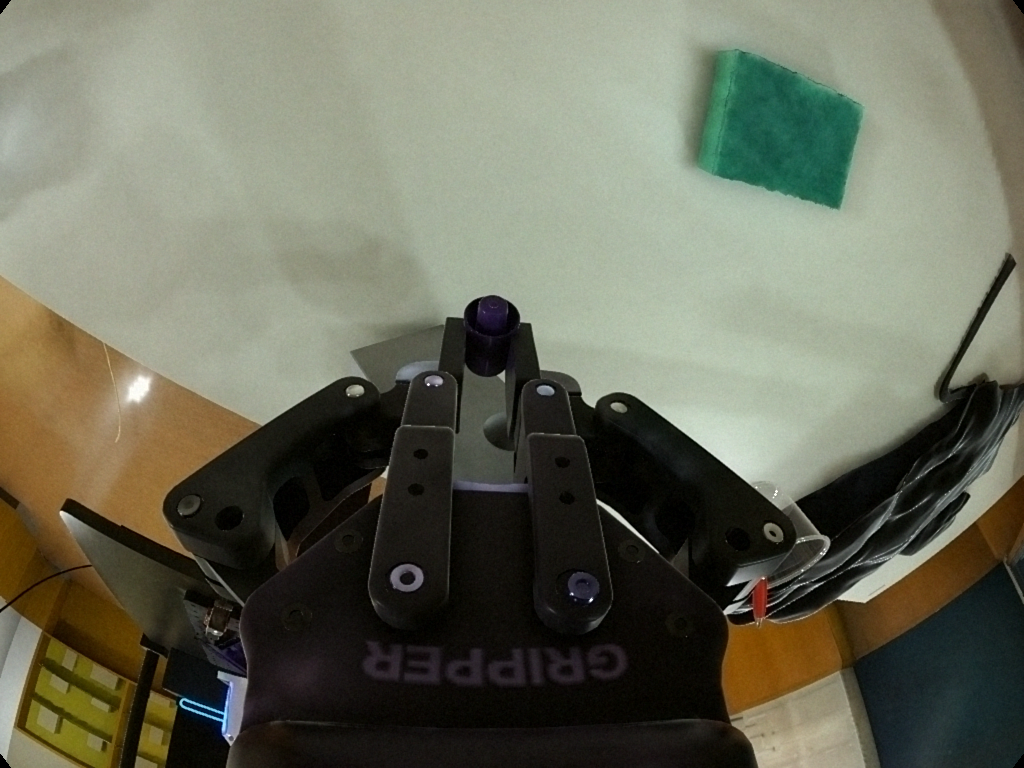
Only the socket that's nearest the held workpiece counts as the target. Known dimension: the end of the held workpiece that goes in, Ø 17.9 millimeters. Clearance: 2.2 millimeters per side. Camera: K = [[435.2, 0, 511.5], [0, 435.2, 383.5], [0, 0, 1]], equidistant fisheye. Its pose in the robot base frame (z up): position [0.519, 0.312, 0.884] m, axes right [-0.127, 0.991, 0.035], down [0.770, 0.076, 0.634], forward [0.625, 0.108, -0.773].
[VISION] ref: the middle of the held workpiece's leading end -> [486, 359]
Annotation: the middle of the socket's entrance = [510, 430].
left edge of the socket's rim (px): [483, 427]
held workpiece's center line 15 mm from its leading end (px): [489, 333]
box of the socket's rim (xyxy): [483, 412, 537, 451]
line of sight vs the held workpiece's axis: 37°
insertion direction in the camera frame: [-0.13, 0.77, 0.63]
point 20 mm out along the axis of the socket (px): [517, 393]
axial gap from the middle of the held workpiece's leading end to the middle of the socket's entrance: 31.1 mm
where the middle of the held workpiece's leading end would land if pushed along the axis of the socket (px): [479, 420]
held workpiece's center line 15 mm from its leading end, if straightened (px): [490, 324]

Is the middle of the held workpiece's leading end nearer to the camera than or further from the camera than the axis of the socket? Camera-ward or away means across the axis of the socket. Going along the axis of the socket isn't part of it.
further

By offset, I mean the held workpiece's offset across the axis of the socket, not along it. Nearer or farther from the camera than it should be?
farther

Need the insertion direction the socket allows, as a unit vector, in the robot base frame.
[1.00, 0.00, 0.00]

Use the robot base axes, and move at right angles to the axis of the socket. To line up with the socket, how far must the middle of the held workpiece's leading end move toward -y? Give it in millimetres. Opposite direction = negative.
-12.7

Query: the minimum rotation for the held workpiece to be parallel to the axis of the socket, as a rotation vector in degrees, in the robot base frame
[0, -17, 0]

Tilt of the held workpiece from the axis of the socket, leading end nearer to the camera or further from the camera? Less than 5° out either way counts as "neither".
further

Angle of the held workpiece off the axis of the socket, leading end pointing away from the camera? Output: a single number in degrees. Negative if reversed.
17
